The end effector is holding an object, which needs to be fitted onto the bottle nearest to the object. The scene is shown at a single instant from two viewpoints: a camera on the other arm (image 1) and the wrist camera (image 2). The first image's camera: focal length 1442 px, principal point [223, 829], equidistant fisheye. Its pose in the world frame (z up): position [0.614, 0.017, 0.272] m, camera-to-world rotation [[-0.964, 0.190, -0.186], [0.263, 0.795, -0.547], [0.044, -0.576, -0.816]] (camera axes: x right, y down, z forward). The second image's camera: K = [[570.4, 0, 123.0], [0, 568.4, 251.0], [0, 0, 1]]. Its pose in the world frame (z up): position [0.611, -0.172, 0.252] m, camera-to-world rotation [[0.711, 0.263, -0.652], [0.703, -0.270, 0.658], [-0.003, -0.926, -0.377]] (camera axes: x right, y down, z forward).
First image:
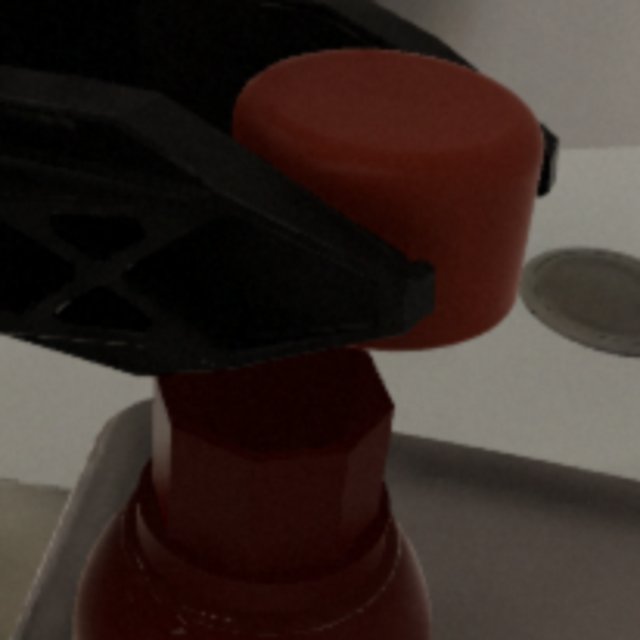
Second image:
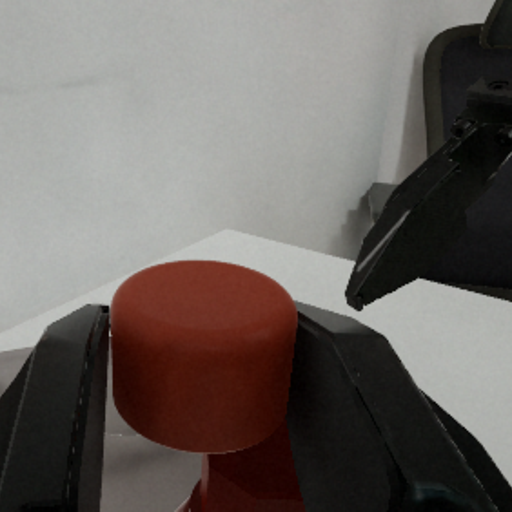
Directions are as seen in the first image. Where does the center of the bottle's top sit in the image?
[275, 388]
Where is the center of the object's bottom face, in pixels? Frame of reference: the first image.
[372, 271]
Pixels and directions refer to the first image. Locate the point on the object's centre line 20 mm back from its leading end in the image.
[391, 101]
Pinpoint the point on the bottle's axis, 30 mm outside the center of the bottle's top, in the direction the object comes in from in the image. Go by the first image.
[297, 131]
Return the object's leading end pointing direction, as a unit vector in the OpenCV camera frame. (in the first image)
[-0.03, 0.59, 0.80]
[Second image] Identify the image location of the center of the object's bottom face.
[198, 393]
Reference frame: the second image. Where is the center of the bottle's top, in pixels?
[272, 447]
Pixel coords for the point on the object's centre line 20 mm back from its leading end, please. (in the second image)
[202, 293]
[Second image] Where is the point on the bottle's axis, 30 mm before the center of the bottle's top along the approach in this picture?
[291, 296]
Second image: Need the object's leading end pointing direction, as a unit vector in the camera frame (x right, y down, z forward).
[0.02, 0.92, 0.40]
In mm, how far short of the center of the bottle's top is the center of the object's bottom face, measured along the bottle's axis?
8.9 mm
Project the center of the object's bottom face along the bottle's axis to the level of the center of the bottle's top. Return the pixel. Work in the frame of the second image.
[196, 433]
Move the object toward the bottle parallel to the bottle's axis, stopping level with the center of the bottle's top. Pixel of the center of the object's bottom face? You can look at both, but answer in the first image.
[363, 340]
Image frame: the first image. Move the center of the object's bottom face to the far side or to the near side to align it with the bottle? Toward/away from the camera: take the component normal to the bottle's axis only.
Near side
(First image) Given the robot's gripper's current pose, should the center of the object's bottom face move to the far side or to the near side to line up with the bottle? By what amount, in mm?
Near side, 10.6 mm
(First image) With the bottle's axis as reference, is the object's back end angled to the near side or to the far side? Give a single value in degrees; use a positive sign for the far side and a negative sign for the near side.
1
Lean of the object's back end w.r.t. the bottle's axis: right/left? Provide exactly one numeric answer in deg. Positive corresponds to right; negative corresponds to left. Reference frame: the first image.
-1
